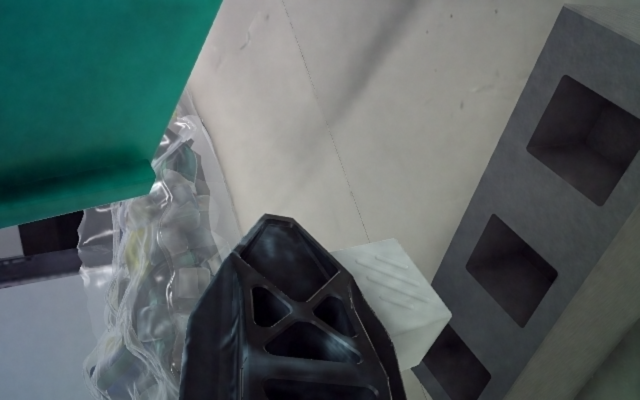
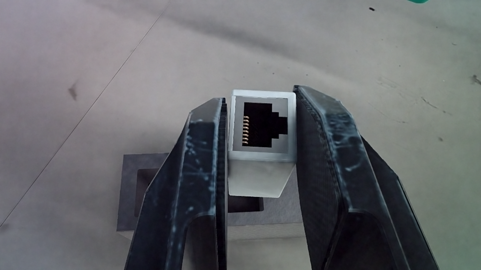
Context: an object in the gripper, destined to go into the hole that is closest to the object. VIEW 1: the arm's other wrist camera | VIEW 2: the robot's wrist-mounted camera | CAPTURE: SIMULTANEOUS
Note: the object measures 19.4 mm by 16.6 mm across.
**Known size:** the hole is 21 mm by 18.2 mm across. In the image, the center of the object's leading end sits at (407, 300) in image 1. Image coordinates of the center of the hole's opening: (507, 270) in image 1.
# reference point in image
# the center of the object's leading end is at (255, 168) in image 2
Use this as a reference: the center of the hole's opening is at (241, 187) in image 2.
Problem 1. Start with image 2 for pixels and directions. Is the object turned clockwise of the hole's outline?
Yes.
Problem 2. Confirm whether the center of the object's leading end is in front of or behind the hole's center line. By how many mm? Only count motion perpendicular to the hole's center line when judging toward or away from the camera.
3 mm in front
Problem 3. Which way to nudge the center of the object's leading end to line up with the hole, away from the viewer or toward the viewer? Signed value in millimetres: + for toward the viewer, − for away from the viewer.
-3
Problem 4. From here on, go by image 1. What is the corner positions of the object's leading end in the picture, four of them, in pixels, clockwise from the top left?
(396, 235), (455, 314), (419, 366), (368, 289)
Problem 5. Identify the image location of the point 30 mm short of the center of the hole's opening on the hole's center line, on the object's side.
(407, 297)
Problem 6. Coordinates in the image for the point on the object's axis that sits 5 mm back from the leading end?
(387, 306)
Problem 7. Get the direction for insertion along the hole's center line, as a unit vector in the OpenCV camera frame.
[0.85, -0.13, 0.51]
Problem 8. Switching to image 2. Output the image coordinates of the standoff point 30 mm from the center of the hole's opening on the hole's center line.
(242, 164)
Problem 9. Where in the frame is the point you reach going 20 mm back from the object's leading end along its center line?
(259, 146)
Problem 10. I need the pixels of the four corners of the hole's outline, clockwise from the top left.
(219, 165), (260, 163), (264, 211), (220, 213)
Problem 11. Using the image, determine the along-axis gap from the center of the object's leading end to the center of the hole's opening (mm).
34
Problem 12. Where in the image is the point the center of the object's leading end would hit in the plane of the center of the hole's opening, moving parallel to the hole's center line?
(250, 194)
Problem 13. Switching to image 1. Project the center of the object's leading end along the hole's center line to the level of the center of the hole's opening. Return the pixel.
(524, 268)
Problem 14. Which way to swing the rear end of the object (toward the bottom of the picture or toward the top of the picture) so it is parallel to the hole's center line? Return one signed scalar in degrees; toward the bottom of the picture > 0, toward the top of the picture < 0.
-1
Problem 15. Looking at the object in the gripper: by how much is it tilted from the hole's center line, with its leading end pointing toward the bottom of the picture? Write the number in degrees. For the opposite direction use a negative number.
-1
